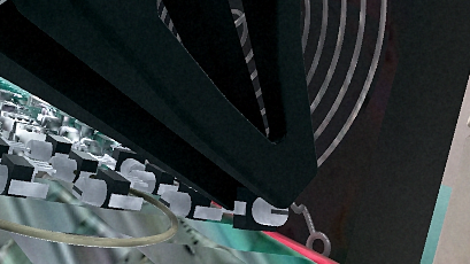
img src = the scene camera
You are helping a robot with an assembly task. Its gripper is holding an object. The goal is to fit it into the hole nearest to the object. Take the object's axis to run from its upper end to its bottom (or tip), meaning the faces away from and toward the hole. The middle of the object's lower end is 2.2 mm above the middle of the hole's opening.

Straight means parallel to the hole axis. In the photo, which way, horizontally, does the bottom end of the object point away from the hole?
Right
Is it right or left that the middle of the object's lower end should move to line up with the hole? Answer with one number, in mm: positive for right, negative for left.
-2.4
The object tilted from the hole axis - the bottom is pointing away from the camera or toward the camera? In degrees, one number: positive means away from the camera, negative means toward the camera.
-9.8
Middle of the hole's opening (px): (241, 238)
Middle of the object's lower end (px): (254, 230)
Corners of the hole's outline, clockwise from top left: (181, 219), (256, 229), (303, 257), (223, 248)
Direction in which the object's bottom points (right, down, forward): [-0.10, 0.97, -0.22]
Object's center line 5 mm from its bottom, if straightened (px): (259, 209)
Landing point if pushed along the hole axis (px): (251, 238)
